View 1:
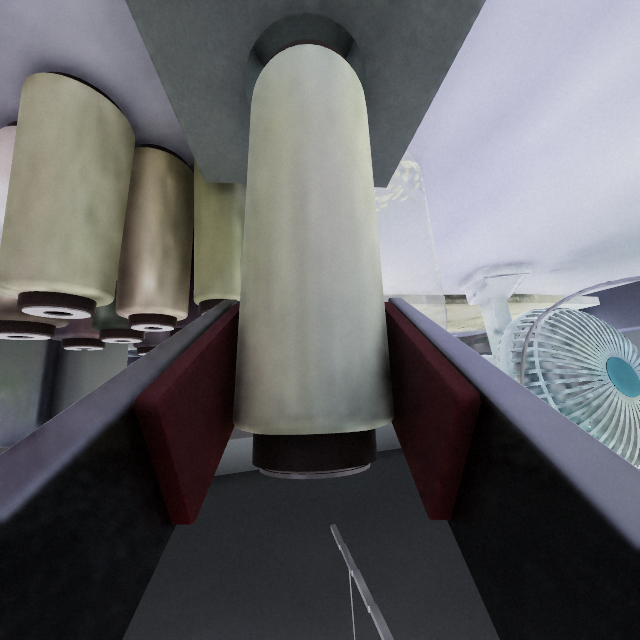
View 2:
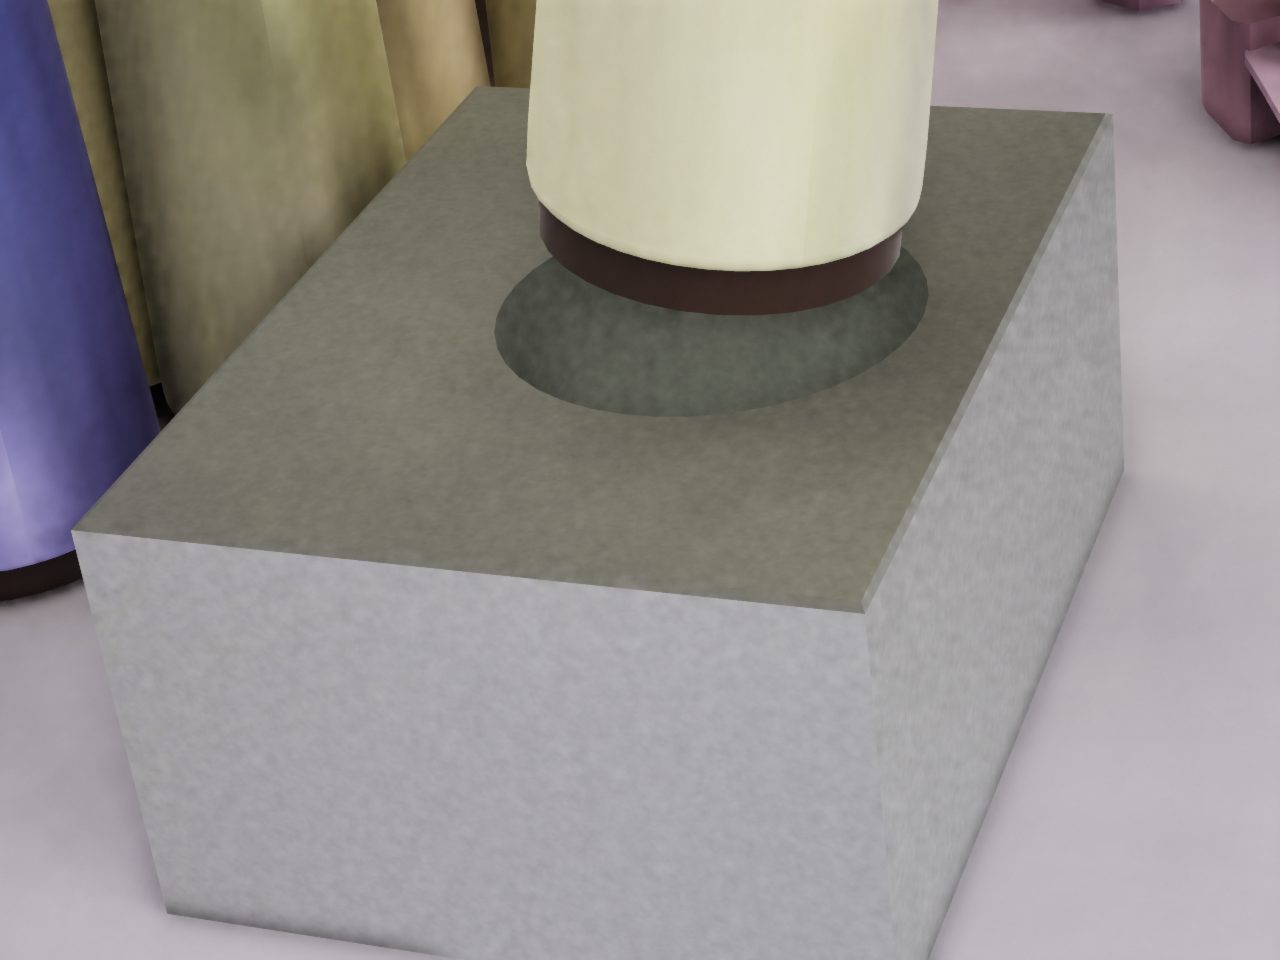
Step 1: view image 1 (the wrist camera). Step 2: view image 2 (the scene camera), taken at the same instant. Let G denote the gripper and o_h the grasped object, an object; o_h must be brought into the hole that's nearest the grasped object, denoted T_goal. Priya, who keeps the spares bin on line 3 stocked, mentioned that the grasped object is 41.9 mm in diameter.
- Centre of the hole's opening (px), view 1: [306, 95]
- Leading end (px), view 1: [309, 109]
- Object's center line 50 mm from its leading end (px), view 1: [312, 211]
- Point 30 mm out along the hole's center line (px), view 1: [311, 159]
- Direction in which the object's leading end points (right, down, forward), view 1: [-0.03, -0.94, 0.35]
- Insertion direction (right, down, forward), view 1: [-0.07, -0.98, 0.19]
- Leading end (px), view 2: [719, 229]
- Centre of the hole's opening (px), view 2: [710, 306]
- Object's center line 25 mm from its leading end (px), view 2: [735, 11]
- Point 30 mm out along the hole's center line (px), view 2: [681, 52]
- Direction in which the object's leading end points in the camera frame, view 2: [-0.05, 0.85, 0.52]
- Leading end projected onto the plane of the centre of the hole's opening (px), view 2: [728, 308]
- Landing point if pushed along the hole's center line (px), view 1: [307, 89]
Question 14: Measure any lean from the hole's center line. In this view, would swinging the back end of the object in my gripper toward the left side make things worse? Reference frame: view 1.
Yes
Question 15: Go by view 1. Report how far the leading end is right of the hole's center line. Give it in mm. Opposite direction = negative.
1
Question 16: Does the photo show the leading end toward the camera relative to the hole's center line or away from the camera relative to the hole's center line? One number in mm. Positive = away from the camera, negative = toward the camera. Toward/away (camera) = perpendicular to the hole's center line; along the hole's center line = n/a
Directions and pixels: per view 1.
-2
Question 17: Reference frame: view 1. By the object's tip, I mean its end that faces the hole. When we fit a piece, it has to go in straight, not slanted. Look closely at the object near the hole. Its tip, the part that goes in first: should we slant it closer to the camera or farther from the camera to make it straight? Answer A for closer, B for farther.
A
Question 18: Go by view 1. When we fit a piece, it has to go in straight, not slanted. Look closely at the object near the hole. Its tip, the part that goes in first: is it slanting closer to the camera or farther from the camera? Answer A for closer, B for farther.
B
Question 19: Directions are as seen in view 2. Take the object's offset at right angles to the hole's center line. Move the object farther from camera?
Yes
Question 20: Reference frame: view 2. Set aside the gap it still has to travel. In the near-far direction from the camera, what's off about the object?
It's too near the camera.
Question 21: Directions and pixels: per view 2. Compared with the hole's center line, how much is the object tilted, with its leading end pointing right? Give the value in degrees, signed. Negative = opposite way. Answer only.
-9
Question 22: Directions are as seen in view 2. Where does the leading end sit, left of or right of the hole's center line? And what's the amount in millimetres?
Right, 2 mm
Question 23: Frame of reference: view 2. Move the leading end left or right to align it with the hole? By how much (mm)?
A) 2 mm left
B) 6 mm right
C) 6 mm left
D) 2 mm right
A
